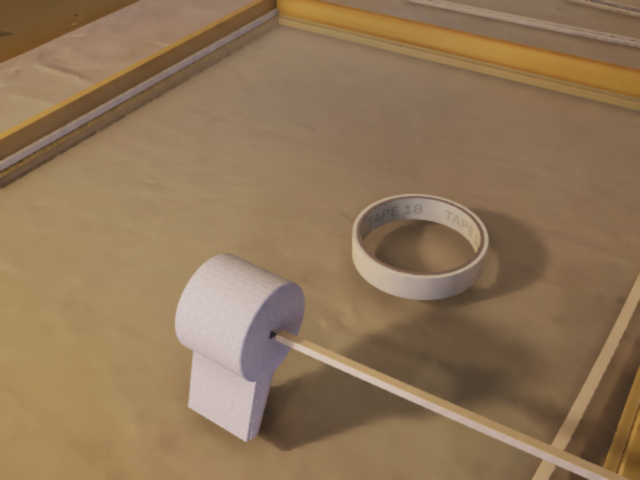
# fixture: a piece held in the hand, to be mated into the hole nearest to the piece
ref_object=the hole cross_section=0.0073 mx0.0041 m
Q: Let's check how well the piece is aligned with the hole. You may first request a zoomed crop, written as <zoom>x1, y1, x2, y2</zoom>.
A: <zoom>240, 290, 340, 390</zoom>
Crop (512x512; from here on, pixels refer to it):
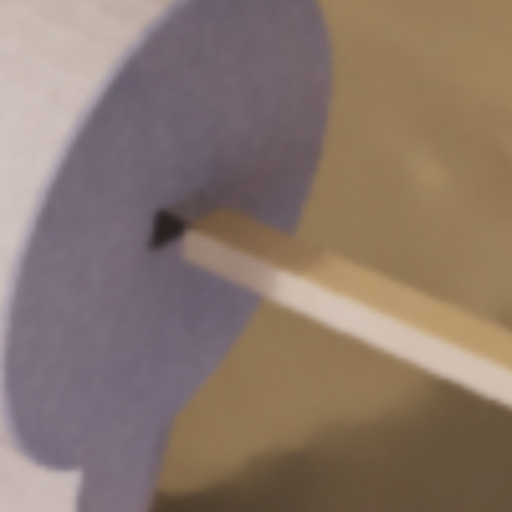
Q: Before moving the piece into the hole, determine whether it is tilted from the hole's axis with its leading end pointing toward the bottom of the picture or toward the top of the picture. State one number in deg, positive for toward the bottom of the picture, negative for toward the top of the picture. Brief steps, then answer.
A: Leading end at [203, 232]
20 mm back along its center line: [397, 316]
If it were straight, that would be at [397, 330]
The difference has a component of 12.9 px toward the top of the picture
At about 12.23 px/mm, that's 12.9 / 12.23 = 1.1 mm
Its rear end leans asin(1.1 / 20) = 3° that way, so its leading end points toward the bottom of the picture
=> 3
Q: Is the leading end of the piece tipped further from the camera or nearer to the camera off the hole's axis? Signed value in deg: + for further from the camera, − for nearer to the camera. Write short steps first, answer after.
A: If it were straight, the piece would be seen about 64° from end-on
It's seen about 61° from end-on
Its rear end leans 64 - 61 = 3° nearer to the camera, so its leading end points further from the camera
=> 3
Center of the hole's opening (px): [177, 219]
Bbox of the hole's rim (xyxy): [147, 186, 205, 254]
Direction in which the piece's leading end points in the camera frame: [-0.83, -0.28, 0.49]
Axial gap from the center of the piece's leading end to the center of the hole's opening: 3.1 mm
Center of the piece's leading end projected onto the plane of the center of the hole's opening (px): [174, 217]
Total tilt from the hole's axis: 5°
